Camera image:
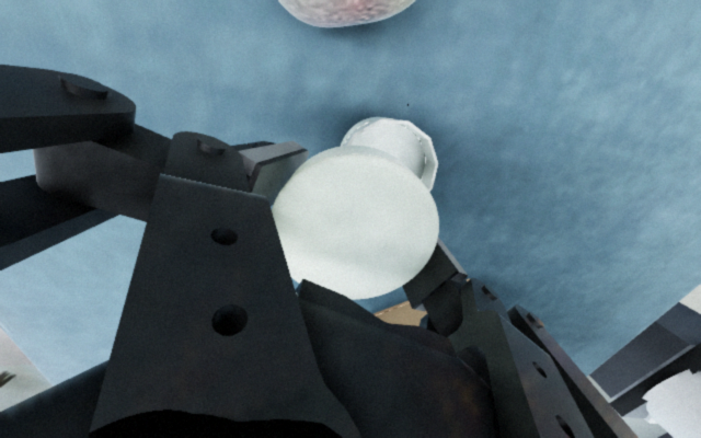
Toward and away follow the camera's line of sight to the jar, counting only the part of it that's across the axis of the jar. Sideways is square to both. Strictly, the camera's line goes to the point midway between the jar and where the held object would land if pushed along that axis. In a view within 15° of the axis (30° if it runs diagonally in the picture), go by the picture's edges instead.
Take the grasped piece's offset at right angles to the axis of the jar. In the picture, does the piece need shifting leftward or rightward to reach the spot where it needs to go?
It needs shifting rightward.

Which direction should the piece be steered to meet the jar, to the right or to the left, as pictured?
It should be steered to the right.
